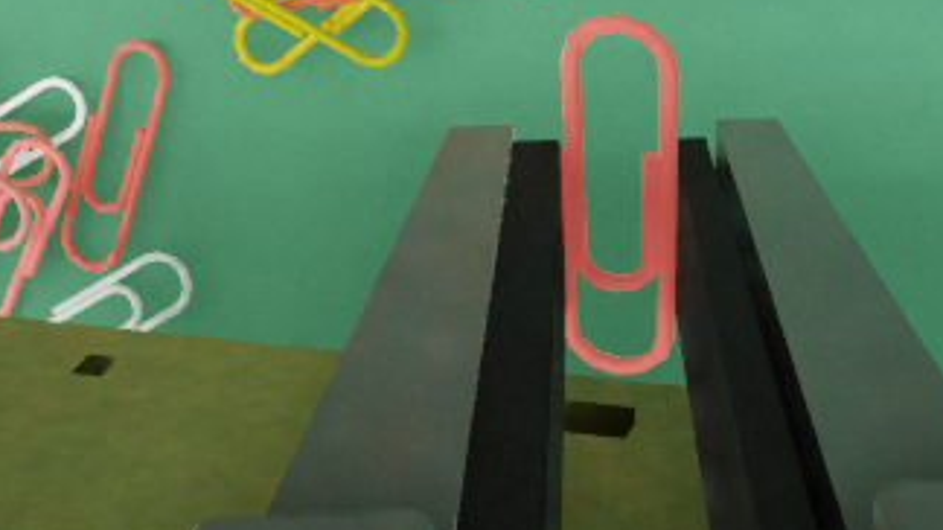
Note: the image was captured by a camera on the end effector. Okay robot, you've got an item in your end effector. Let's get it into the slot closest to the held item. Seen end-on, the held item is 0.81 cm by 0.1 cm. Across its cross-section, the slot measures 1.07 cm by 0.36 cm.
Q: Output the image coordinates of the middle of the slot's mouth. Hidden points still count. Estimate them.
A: (564, 415)
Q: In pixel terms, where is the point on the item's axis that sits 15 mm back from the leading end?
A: (614, 193)
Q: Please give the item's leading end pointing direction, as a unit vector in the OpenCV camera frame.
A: [-0.02, 0.85, 0.52]
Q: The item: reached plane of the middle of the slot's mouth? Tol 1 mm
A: No
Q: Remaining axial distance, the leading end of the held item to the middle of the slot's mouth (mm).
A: 5.9 mm
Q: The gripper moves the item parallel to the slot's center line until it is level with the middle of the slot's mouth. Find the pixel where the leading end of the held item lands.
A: (619, 439)
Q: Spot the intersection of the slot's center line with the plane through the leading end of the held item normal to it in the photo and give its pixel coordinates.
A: (561, 349)
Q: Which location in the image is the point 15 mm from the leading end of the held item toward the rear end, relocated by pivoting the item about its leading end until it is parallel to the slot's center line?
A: (613, 182)
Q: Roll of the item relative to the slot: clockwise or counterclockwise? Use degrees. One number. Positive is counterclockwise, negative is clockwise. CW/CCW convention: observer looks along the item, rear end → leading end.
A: -1
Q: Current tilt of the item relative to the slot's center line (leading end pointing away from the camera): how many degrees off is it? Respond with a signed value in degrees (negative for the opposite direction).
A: 5
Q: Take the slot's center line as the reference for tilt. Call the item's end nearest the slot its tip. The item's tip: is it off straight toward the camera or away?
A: Away, by 5°.
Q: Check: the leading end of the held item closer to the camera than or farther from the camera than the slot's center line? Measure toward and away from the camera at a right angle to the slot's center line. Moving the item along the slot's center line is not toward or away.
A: Closer
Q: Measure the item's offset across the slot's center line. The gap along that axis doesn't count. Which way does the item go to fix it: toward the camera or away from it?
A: Away from the camera, 3.1 mm.
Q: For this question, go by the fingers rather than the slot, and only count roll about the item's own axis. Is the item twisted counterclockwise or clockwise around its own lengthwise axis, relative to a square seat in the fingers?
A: Clockwise
